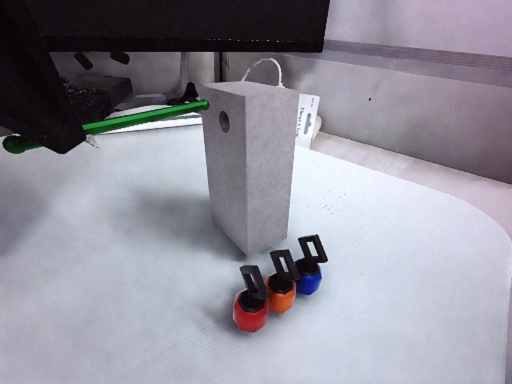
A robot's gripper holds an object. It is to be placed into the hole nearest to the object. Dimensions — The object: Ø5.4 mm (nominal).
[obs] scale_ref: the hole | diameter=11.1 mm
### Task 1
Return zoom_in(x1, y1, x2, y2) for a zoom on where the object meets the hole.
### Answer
zoom_in(150, 40, 250, 140)
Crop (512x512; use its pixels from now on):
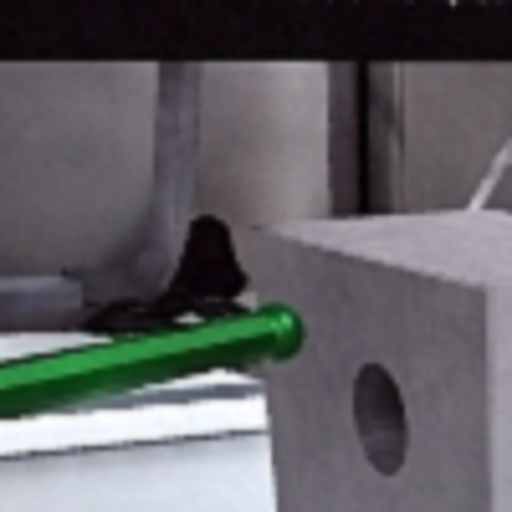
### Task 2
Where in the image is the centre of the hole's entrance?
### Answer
(379, 419)
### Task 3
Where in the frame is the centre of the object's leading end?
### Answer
(297, 328)
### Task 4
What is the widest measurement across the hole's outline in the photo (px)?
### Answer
115
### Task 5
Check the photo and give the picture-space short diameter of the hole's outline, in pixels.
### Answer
50
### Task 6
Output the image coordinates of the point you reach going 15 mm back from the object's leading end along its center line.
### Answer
(170, 354)
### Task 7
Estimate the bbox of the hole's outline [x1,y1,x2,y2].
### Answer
[353, 361, 407, 475]
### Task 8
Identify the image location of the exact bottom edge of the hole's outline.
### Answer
(388, 476)
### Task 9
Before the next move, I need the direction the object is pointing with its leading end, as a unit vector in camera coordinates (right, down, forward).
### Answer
[0.62, -0.39, 0.68]
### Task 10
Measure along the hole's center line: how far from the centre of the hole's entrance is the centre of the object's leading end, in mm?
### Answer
6.2 mm
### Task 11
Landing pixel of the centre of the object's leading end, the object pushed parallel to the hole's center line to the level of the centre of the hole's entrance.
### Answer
(354, 321)
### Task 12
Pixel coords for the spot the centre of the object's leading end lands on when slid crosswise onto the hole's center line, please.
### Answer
(323, 428)
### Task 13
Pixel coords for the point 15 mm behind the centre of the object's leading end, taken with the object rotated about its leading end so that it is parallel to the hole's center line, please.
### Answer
(145, 345)
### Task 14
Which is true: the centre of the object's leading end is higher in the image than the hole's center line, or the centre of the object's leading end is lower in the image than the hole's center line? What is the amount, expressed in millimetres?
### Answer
9.5 mm higher
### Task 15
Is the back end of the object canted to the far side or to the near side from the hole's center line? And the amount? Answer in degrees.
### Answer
16° to the near side
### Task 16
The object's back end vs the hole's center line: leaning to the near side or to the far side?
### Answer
near side
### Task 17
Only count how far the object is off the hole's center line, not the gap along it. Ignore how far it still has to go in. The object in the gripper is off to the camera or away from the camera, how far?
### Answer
Away from the camera, 1.9 mm.
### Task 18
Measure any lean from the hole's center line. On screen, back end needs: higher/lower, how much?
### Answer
Higher, 5°
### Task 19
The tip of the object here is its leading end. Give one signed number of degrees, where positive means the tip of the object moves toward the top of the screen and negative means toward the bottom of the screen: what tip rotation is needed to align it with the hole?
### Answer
-5
